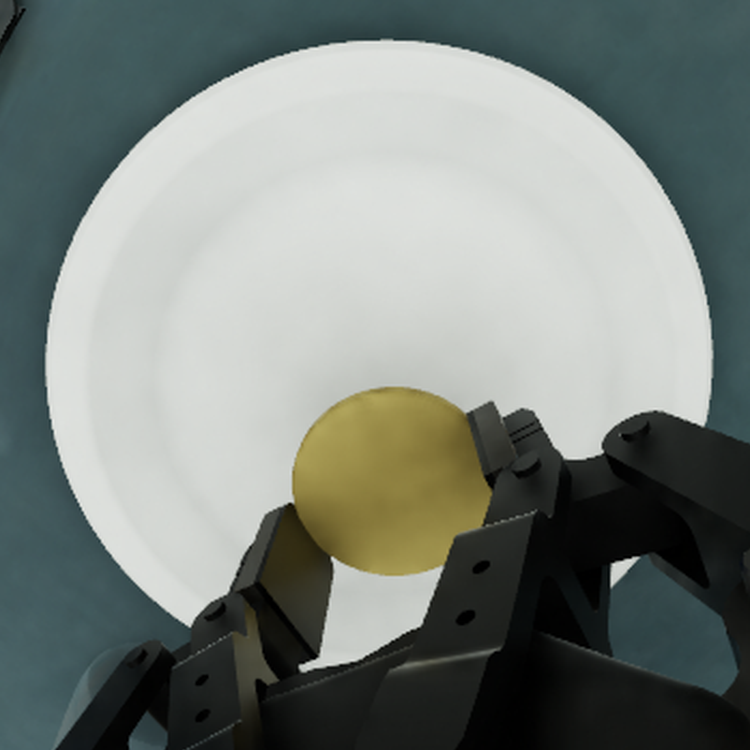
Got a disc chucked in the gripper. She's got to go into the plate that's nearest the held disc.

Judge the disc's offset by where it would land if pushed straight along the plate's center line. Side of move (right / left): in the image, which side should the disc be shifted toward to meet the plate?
Right

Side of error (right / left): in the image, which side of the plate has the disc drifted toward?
Left

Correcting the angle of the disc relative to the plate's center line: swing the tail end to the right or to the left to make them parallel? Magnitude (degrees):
right, 6 deg

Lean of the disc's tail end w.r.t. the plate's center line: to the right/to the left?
left

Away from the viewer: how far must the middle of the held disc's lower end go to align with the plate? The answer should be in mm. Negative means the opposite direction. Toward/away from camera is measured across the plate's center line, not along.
-7.6

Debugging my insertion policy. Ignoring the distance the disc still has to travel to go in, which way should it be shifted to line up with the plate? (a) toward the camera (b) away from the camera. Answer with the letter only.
a

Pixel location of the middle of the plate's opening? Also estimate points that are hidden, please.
(393, 411)

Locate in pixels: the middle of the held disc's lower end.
(394, 481)

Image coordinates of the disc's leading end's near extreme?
(372, 387)

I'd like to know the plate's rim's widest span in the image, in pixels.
593 px

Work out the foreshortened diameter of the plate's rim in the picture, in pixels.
562 px

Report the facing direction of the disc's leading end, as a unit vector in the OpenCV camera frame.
[0.05, -0.30, 0.95]

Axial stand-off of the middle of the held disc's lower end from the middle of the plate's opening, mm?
28.3 mm

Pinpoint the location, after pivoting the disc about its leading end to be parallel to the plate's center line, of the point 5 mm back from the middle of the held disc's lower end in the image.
(396, 490)

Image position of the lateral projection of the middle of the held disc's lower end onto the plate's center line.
(403, 449)

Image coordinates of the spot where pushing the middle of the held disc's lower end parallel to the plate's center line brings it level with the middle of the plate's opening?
(385, 438)
